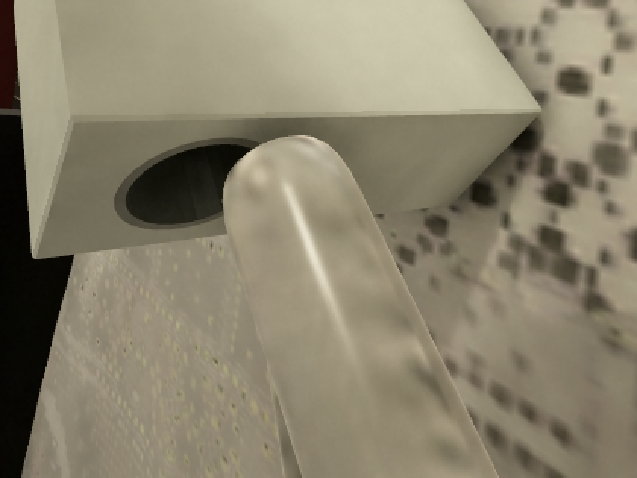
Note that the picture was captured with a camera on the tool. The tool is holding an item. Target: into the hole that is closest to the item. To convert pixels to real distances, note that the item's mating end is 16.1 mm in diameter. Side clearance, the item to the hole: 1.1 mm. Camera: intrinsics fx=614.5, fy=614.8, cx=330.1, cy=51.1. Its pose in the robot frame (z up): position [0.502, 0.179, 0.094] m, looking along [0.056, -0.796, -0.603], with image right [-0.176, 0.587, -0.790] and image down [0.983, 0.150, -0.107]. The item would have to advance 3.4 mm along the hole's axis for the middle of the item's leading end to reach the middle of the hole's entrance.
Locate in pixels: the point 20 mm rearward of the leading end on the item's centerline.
[337, 319]
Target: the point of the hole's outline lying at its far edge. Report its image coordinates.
[211, 216]
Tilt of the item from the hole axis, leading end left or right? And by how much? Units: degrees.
1.3° left
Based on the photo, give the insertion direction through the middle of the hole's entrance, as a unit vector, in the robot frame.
[-0.61, -0.79, 0.00]
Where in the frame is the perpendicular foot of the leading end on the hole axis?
[204, 209]
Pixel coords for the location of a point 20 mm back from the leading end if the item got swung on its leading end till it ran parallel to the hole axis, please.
[332, 320]
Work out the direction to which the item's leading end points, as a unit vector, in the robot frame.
[-0.62, -0.79, 0.03]
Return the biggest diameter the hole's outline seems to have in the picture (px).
145
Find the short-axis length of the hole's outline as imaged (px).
70
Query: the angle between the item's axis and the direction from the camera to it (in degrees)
61.8
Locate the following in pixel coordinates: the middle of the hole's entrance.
[198, 186]
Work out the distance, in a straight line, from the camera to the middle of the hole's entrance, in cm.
8.4 cm
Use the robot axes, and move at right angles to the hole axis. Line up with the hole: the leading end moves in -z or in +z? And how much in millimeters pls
4.9 mm +z
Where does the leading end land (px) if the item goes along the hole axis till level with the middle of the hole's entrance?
[266, 137]
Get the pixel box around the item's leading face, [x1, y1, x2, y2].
[222, 127, 324, 190]
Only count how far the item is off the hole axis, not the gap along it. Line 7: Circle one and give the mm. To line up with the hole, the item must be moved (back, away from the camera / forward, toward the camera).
Back, away from the camera, 6.0 mm
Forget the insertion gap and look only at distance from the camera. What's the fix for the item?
Move it away from the camera.
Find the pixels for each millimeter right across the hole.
8.0
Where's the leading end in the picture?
[274, 160]
